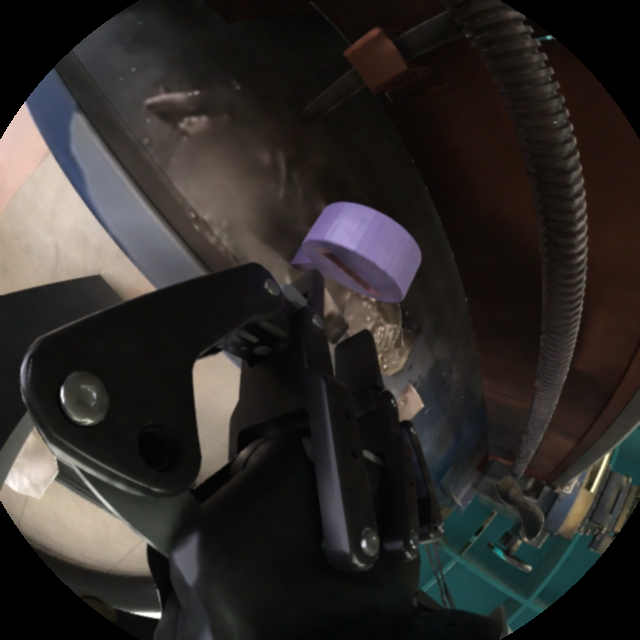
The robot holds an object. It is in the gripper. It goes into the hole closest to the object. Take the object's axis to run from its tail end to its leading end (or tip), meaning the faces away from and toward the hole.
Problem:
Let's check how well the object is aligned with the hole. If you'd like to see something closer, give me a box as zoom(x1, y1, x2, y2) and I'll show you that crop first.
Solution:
zoom(280, 210, 410, 340)
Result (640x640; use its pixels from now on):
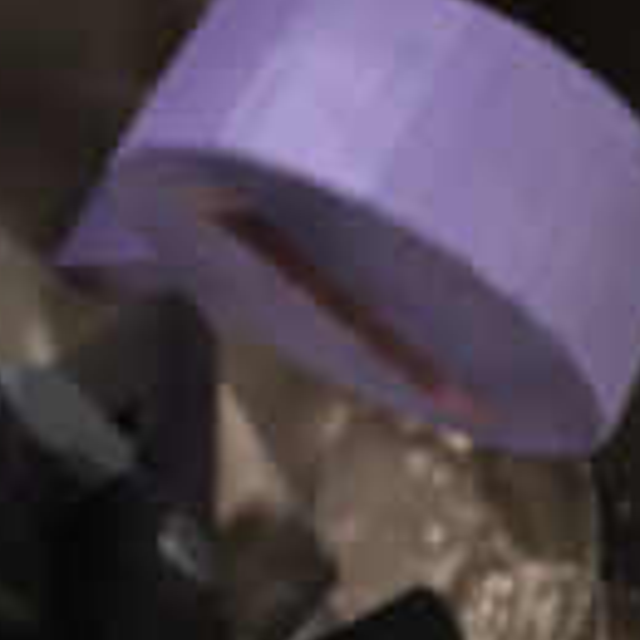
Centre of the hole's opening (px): (351, 314)
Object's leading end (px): (264, 468)
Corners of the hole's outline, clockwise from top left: (203, 212), (253, 210), (483, 410), (428, 400)
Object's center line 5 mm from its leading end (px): (232, 505)
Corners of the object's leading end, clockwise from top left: (158, 339), (224, 374), (350, 575), (294, 540)
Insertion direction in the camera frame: [0.49, -0.87, 0.08]
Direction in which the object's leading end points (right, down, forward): [0.64, -0.75, 0.14]
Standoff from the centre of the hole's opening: 21.3 mm
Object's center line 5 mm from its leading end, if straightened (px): (240, 511)
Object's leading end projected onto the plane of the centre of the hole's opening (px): (361, 293)
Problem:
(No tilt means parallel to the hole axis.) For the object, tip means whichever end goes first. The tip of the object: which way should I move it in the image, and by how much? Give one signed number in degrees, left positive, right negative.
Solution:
11°
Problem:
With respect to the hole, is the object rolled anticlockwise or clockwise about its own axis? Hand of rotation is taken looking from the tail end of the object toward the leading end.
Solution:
Clockwise
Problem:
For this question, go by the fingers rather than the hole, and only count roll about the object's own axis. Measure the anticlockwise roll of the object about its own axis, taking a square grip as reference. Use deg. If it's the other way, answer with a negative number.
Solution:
-24
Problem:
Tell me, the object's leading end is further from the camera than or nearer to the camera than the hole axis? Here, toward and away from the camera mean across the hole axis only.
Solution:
Nearer
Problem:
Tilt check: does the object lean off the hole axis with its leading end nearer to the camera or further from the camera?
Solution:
Further
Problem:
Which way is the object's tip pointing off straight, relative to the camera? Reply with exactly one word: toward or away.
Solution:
away
